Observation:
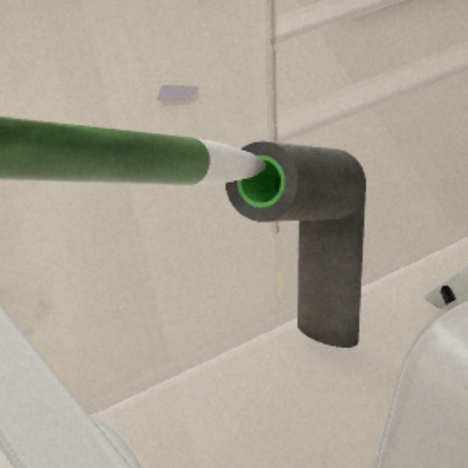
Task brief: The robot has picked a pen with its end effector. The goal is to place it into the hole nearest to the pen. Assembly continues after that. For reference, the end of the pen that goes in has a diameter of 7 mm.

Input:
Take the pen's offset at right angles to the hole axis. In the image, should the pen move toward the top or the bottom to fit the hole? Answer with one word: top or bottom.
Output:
bottom
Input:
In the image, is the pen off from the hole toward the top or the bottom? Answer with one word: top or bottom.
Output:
top
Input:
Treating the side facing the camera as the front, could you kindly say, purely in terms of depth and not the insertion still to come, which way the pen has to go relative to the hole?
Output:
Toward the back
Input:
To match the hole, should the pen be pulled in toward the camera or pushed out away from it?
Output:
Pushed out
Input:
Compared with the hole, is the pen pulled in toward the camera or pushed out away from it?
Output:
Pulled in
